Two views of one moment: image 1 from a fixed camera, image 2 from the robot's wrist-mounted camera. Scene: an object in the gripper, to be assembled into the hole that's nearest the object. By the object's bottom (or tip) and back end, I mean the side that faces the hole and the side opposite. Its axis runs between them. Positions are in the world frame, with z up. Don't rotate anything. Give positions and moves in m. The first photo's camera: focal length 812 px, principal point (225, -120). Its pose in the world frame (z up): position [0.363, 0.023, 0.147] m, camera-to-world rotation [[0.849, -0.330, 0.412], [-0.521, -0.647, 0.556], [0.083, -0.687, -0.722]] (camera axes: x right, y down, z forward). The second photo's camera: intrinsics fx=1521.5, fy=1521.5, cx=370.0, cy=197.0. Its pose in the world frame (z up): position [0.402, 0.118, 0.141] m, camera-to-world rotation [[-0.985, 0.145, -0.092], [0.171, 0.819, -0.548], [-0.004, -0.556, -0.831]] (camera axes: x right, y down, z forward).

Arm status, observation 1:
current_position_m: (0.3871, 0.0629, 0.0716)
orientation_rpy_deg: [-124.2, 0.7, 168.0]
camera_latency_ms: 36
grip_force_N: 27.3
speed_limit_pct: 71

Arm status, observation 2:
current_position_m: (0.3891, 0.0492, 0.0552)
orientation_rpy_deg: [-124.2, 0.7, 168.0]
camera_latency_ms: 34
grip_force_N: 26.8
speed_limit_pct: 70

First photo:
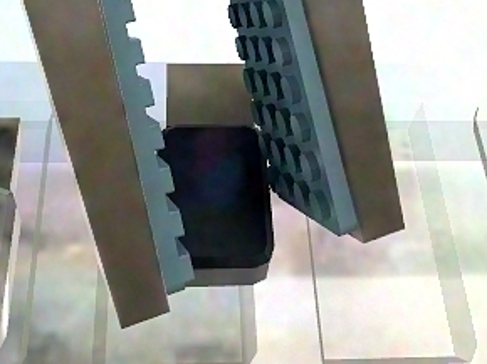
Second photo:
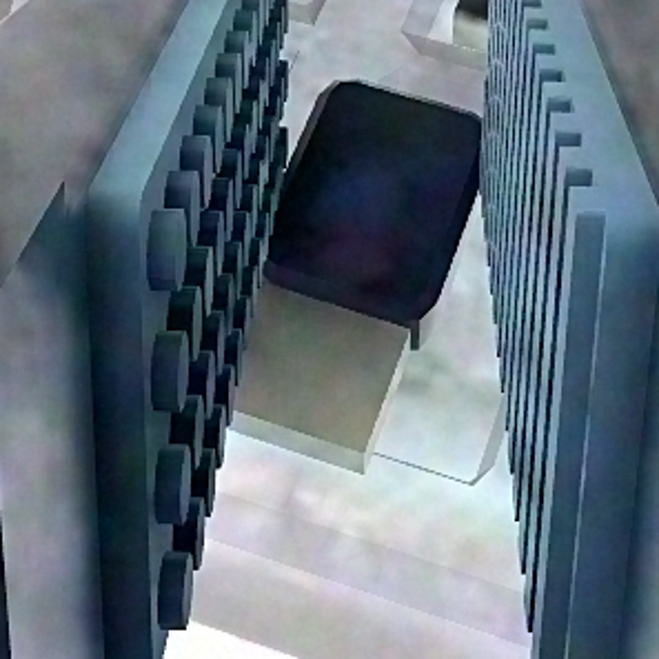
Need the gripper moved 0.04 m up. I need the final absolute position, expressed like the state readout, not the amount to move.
(0.3891, 0.0492, 0.0952)

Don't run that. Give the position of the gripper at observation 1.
(0.3871, 0.0629, 0.0716)

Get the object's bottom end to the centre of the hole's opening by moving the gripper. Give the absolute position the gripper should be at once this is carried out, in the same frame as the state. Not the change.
(0.3825, 0.0468, 0.0540)
